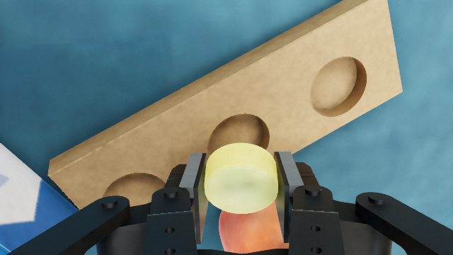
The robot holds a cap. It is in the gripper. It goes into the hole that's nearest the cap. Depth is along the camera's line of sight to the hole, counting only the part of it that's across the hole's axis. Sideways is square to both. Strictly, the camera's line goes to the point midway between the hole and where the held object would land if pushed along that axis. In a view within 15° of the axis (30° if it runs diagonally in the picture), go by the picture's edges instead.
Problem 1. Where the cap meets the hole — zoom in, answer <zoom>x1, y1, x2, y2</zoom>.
<zoom>150, 100, 300, 250</zoom>
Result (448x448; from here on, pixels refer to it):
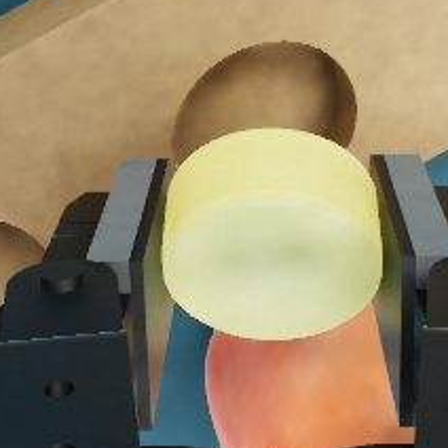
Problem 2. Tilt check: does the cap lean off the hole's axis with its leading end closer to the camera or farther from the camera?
Closer
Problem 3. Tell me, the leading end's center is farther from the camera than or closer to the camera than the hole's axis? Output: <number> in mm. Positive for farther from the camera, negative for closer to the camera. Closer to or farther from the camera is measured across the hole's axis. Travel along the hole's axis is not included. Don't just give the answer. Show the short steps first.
Leading end at [272, 200], hole at [266, 129]
Gap along the axis ≈ 19.0 mm
Pushed straight in, it lands at [230, 133]
Its miss has a component of 16.7 px closer to the camera
Scale that way ≈ 5.26 px/mm
Offset = 16.7 / 5.26 = 3.2 mm
Answer: -3.2
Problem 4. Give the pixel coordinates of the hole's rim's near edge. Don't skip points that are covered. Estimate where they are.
[221, 60]
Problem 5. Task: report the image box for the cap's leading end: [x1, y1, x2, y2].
[168, 123, 377, 268]
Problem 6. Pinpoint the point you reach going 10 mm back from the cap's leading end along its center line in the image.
[271, 254]
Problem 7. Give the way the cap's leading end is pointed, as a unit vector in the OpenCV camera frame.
[0.03, -0.65, 0.76]
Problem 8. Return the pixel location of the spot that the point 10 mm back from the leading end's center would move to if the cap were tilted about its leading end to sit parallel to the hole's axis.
[297, 240]
